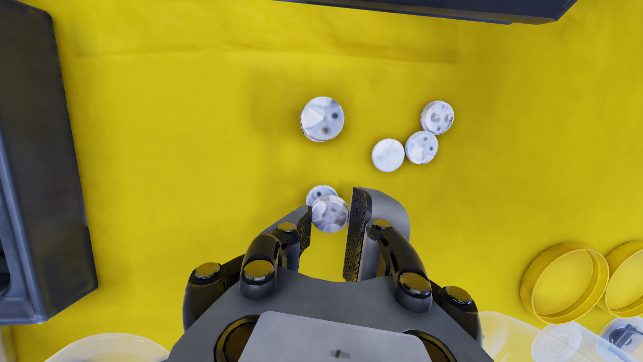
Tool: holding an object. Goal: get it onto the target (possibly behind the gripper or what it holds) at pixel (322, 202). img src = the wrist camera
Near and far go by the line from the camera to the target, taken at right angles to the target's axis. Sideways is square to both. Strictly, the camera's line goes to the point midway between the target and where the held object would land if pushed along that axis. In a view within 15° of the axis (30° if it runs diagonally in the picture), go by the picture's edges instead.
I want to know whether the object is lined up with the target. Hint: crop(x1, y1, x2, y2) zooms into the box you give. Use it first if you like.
crop(270, 140, 370, 240)
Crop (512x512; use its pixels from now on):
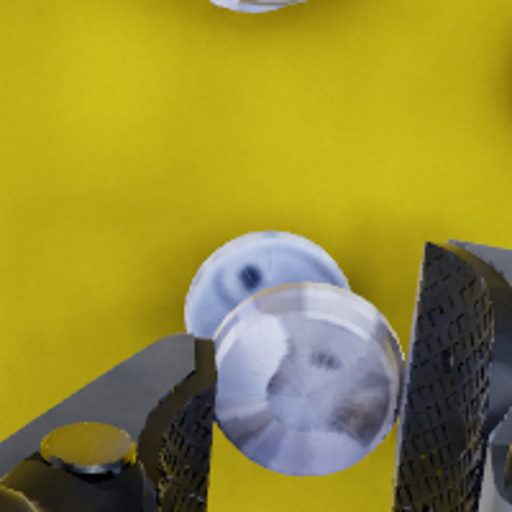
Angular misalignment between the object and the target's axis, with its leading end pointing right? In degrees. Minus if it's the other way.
10
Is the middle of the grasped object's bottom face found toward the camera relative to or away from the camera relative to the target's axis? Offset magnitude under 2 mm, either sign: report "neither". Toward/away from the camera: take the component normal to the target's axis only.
neither
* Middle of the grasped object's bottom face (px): (305, 372)
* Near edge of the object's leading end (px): (267, 286)
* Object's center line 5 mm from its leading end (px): (305, 390)
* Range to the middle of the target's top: 17.3 cm
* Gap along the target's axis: 25.8 mm
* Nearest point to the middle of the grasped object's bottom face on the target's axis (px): (295, 380)
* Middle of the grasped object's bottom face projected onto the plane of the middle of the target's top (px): (278, 312)
